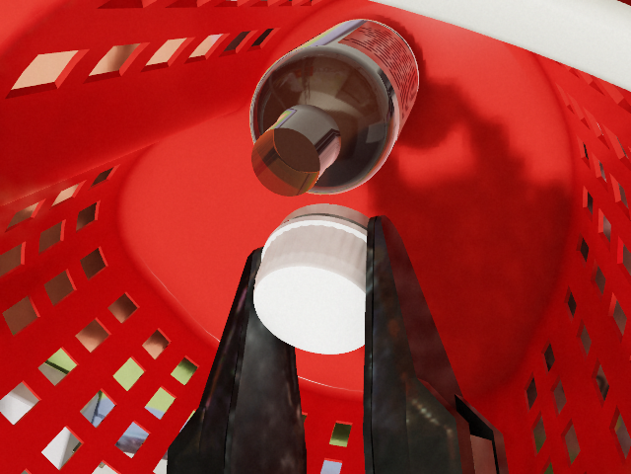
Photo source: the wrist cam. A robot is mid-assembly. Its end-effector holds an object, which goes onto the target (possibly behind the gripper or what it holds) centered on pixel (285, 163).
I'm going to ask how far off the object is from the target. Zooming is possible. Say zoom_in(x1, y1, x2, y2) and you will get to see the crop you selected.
zoom_in(190, 30, 500, 340)
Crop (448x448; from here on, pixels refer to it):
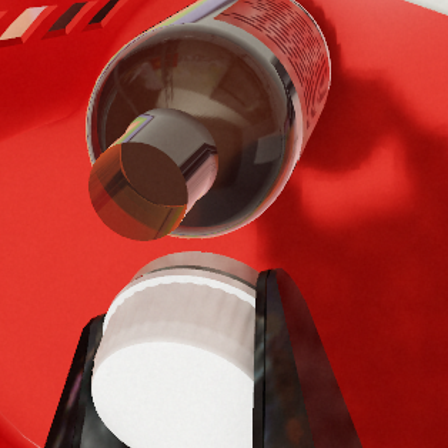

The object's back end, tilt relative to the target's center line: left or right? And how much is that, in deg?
1 degree right

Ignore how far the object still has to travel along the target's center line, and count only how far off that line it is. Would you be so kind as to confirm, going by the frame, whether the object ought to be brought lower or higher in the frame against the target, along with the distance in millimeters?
Higher, 9.1 mm

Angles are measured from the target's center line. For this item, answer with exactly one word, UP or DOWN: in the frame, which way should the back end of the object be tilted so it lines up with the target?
UP
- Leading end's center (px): (207, 318)
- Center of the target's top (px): (137, 192)
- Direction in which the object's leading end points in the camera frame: [0.23, -0.64, 0.73]
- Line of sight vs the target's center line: 27 degrees
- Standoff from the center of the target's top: 16.7 mm
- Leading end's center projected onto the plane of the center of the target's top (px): (235, 263)
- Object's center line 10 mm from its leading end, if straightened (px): (187, 359)
